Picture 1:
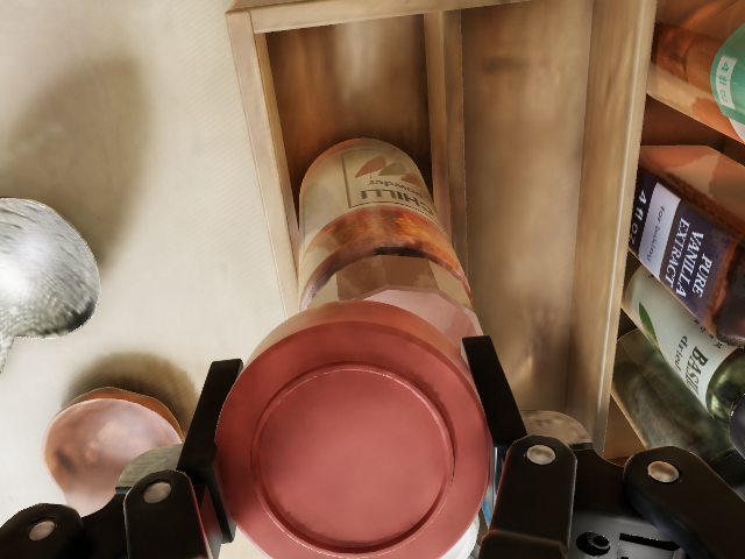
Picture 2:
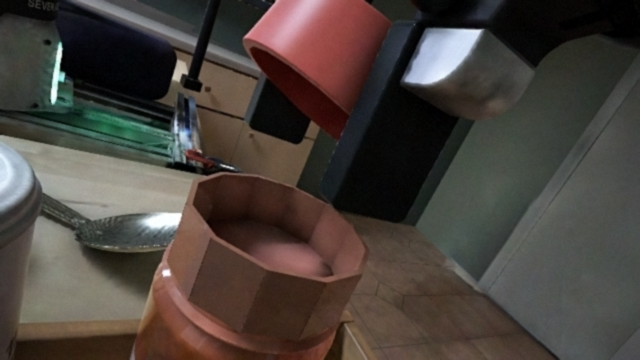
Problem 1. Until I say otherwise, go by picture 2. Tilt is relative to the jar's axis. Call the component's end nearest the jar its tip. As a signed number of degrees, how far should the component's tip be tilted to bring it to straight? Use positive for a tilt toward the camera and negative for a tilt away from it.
-15°

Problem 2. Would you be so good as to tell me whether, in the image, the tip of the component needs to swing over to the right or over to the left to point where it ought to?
It needs to swing 17° over to the right.

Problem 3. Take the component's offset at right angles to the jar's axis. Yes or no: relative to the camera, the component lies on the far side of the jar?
Yes
